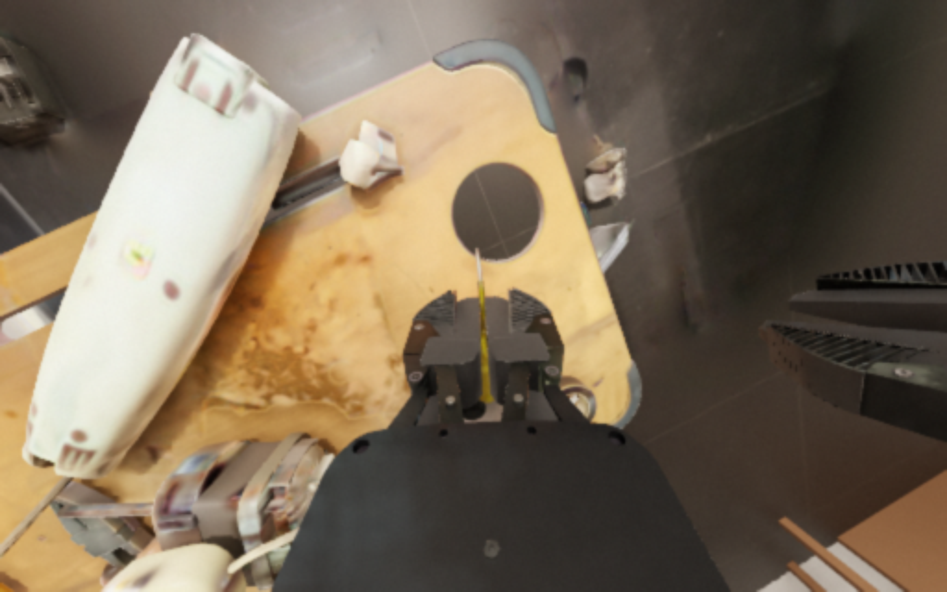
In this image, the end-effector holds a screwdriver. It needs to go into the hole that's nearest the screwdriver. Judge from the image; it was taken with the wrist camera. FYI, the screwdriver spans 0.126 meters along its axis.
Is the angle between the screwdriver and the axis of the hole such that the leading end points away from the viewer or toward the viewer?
Toward
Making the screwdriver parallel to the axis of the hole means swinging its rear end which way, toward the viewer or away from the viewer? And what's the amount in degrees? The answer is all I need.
7° toward
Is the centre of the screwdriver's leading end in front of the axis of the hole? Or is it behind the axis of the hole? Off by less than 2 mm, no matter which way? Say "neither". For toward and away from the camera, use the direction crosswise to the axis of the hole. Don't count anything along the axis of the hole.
Behind
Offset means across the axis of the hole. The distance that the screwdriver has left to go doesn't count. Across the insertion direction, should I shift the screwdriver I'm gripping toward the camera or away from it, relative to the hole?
I should shift it toward the camera.
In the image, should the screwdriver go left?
Yes
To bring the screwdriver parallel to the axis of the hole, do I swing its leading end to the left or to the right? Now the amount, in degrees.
1° right
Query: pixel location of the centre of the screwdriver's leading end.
[487, 395]
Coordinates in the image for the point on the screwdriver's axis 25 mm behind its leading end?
[486, 371]
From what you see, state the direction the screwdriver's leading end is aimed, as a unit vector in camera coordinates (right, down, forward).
[0.07, 0.91, 0.41]
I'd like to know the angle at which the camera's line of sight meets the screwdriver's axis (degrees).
46
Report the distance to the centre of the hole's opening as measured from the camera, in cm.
24.2 cm
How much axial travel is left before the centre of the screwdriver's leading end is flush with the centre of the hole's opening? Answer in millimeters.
2 mm
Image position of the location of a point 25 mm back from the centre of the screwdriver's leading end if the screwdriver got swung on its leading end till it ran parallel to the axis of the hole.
[486, 374]
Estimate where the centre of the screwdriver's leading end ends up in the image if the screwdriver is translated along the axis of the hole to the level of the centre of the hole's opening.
[487, 397]
